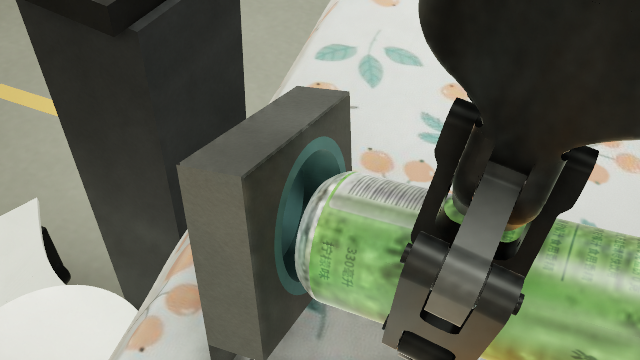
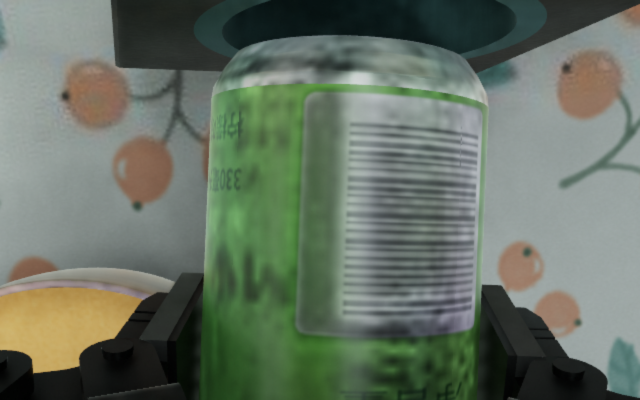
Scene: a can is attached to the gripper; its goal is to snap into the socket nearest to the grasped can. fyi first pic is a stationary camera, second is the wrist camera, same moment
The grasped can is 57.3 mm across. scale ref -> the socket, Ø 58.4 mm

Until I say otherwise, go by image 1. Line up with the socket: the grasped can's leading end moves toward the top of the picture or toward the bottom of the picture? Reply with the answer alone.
up
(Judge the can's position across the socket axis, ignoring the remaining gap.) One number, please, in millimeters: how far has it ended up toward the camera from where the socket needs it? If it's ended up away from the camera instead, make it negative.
-2 mm
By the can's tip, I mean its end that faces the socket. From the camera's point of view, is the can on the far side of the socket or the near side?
The far side
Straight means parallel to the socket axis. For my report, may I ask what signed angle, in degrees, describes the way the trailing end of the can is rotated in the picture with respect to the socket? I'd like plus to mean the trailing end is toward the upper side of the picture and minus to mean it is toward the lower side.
-3°
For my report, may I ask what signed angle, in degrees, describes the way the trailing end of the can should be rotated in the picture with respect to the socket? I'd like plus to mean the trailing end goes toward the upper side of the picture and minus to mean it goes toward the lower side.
+3°
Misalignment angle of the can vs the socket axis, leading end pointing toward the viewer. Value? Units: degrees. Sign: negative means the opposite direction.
-1
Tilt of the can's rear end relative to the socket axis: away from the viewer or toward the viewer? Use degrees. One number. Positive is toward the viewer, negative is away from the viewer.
1
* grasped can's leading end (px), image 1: [323, 231]
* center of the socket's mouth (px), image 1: [314, 215]
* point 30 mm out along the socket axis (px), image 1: [379, 229]
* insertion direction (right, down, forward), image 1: [-0.90, -0.16, 0.41]
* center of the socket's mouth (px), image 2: [367, 34]
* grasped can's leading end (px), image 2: [350, 63]
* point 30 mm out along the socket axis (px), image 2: [370, 181]
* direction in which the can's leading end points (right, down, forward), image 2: [0.04, -1.00, 0.01]
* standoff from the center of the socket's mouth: 5 mm
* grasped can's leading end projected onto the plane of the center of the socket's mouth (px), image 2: [350, 41]
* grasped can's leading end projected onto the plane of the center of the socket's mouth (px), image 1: [313, 229]
